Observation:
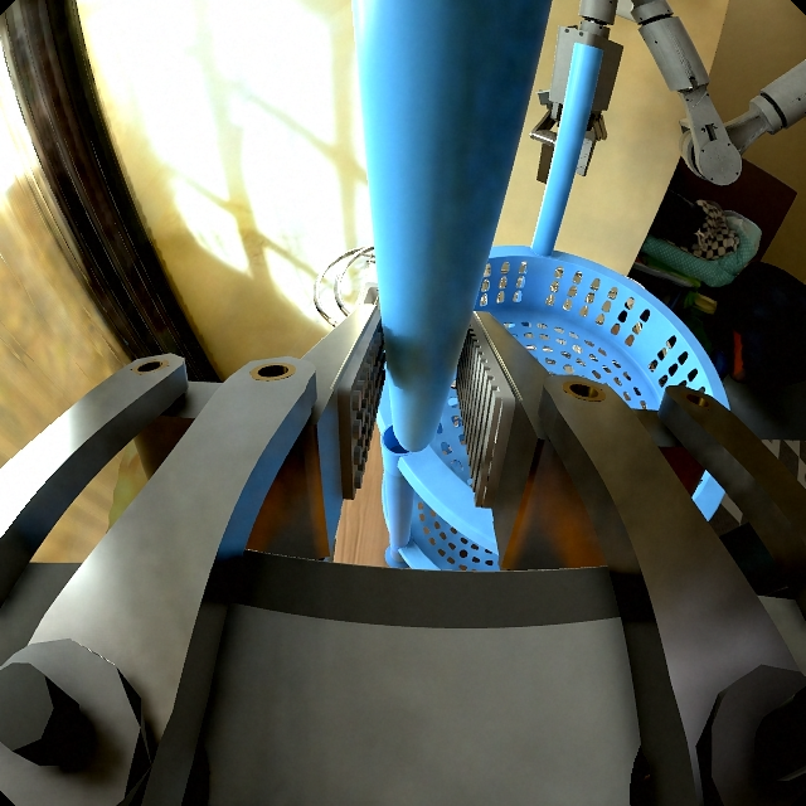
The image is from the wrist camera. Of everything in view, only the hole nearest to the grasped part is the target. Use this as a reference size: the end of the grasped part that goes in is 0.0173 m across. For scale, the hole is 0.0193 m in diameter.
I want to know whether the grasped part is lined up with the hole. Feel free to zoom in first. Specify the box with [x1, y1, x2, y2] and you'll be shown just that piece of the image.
[330, 330, 530, 530]
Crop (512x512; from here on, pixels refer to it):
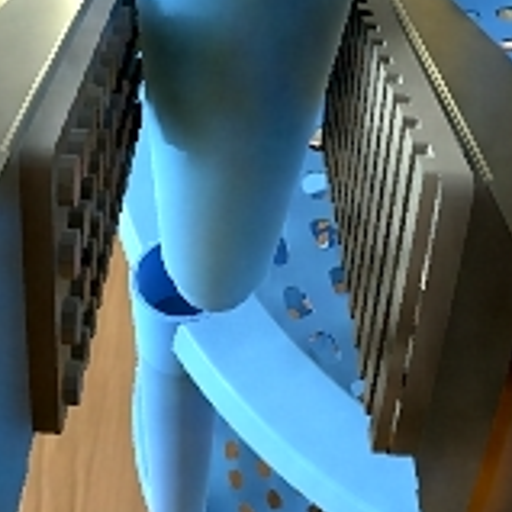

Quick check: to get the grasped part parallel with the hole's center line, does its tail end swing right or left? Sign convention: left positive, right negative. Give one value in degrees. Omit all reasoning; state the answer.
-0.1

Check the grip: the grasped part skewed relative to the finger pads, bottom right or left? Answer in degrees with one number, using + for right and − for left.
0.1

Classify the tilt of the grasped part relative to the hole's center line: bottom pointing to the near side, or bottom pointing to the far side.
Far side

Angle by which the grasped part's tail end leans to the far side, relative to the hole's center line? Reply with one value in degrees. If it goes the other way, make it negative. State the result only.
-14.9

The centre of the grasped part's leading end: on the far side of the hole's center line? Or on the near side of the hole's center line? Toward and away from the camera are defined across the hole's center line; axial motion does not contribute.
Near side

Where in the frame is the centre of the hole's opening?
[181, 277]

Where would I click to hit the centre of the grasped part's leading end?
[215, 272]

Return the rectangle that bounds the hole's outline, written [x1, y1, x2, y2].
[137, 239, 225, 316]

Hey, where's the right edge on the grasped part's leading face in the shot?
[257, 273]

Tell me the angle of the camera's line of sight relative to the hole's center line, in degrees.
29.1

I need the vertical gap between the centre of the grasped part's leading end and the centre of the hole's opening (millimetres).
14.3

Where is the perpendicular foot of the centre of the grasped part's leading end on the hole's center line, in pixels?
[181, 243]

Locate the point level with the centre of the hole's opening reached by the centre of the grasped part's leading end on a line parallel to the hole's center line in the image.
[213, 304]

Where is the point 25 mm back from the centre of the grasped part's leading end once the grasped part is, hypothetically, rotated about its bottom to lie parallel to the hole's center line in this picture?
[220, 205]
